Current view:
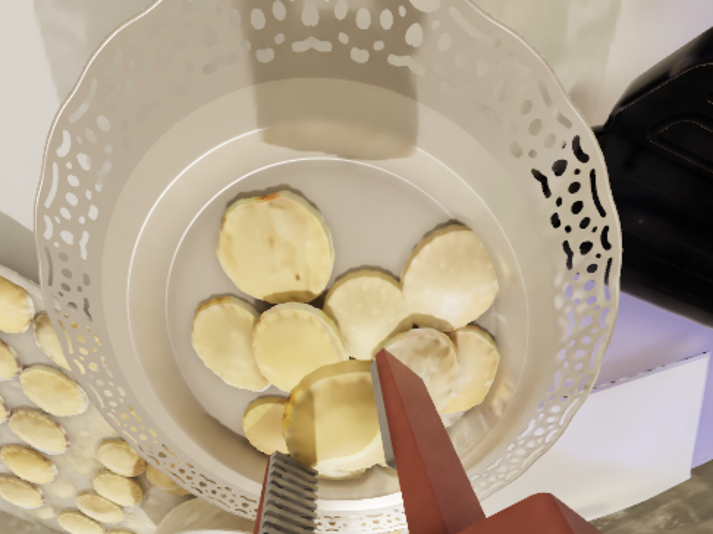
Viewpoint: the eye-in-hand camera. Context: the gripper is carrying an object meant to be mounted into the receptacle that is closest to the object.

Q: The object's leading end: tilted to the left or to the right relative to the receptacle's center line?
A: left

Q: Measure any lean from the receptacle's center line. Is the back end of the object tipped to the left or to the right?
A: right

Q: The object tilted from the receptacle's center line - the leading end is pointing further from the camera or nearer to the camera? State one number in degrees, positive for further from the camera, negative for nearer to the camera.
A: -5

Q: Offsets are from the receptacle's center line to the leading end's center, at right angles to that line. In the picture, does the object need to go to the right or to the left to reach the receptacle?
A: It needs to go to the left.

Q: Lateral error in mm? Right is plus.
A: 18 mm

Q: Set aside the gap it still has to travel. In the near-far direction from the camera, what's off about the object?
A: It's too near the camera.

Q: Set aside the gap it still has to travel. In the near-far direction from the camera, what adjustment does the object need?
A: Move it farther from the camera.
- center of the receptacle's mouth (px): (317, 363)
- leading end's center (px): (348, 422)
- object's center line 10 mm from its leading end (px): (349, 442)
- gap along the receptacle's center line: 68 mm
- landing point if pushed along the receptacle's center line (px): (355, 345)
